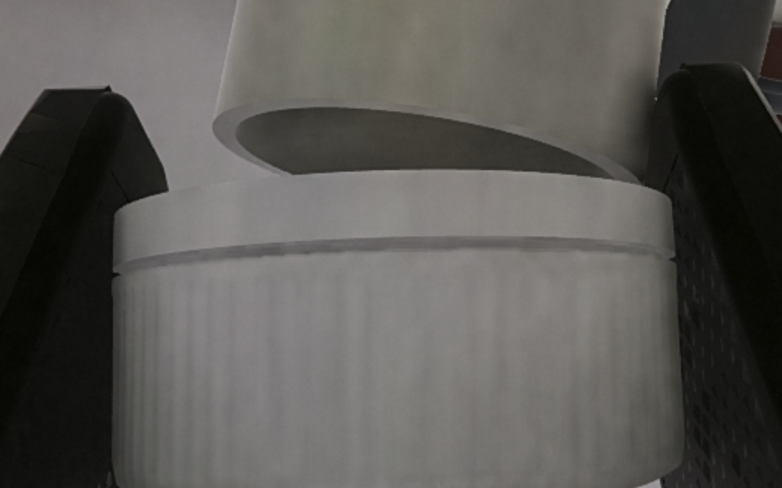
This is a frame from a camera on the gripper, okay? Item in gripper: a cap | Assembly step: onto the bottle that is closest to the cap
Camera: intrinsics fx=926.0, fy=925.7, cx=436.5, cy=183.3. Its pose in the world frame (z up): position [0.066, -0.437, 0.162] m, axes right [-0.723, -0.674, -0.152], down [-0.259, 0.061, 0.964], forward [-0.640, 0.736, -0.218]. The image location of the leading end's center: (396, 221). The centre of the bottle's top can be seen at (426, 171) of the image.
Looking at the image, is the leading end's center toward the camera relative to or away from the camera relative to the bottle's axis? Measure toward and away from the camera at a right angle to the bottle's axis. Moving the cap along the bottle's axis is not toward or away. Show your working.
Leading end at (396, 221), bottle at (426, 171)
Gap along the axis ≈ 5.0 mm
Pushed straight on, it lands at (407, 155)
Its miss has a component of 12.0 px toward the camera
Scale that way ≈ 3.11 px/mm
Offset = 12.0 / 3.11 = 3.9 mm
So: Toward
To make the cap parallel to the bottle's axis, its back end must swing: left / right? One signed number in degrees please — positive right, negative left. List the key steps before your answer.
Leading end at (396, 221)
10 mm back along its center line: (400, 361)
If it were straight, that would be at (373, 359)
The difference has a component of 26.2 px right
At about 14.17 px/mm, that's 26.2 / 14.17 = 1.8 mm
Its back end leans asin(1.8 / 10) = 10° that way, so its leading end points left
So: -10
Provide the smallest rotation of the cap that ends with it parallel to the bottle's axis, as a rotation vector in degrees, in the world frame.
[-5, 10, 0]
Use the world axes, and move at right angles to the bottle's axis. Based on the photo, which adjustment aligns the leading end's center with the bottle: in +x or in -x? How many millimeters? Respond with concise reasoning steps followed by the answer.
Move right ≈ 1.6 mm, along [-0.77, -0.64, 0.00]
Move away from the camera ≈ 3.9 mm, along [-0.64, 0.77, 0.00]
x: 1.6 × -0.77 + 3.9 × -0.64 = -3.7 mm
So: -x, 3.7 mm
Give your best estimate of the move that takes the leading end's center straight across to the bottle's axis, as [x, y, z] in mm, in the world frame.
[-3.7, 1.9, 0.0]
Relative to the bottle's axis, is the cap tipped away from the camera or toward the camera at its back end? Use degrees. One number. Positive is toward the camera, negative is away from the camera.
-2
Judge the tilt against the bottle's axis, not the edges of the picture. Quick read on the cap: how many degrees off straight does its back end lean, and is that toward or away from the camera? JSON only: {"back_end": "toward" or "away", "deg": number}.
{"back_end": "away", "deg": 2}
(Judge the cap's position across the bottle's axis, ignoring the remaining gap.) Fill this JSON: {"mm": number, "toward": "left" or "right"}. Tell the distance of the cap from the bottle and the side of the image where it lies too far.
{"mm": 1.6, "toward": "left"}
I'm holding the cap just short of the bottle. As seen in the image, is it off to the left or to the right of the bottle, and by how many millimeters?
To the left, 1.6 mm
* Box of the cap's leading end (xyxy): [115, 169, 671, 250]
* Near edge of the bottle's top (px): (439, 108)
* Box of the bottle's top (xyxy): [212, 97, 643, 221]
